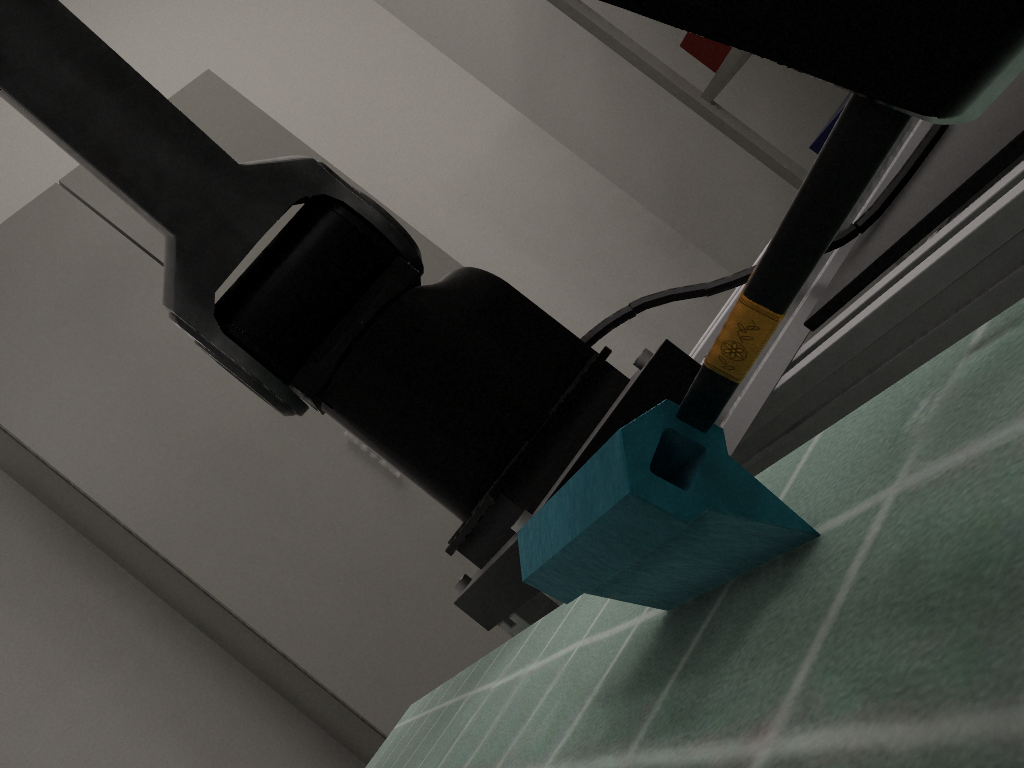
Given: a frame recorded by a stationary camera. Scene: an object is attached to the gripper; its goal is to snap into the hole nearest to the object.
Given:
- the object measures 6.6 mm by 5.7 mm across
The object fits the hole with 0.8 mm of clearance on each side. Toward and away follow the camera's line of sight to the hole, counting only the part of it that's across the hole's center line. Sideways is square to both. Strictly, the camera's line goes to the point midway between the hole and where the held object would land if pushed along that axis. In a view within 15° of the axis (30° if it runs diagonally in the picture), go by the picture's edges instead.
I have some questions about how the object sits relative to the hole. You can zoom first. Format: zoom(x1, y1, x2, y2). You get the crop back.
zoom(590, 330, 820, 560)
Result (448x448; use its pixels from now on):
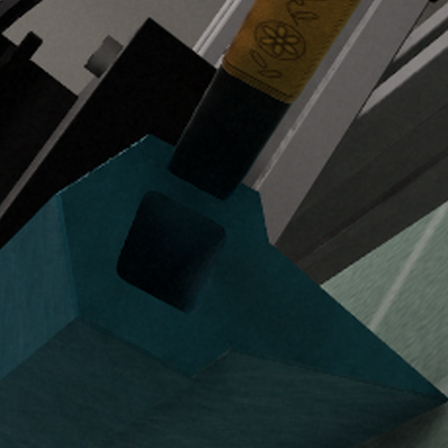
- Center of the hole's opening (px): [171, 251]
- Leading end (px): [211, 157]
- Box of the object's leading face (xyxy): [160, 107, 261, 208]
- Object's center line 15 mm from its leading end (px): [263, 70]
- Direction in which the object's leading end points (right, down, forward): [-0.07, 0.42, 0.90]
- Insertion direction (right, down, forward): [-0.26, 0.40, 0.88]
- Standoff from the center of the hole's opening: 4 mm
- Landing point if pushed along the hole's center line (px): [187, 178]
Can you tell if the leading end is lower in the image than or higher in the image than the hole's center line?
Higher
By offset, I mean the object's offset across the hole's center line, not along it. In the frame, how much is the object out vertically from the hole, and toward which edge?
3 mm, toward the top edge
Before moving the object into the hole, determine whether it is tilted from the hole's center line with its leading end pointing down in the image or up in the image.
Down
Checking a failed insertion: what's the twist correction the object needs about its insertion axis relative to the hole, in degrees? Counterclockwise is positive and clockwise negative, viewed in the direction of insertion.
6°
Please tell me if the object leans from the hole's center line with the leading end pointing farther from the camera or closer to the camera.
Farther
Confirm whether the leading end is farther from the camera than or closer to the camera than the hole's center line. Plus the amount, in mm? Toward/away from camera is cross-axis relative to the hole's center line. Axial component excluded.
5 mm farther
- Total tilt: 11°
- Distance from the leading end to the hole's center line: 6 mm
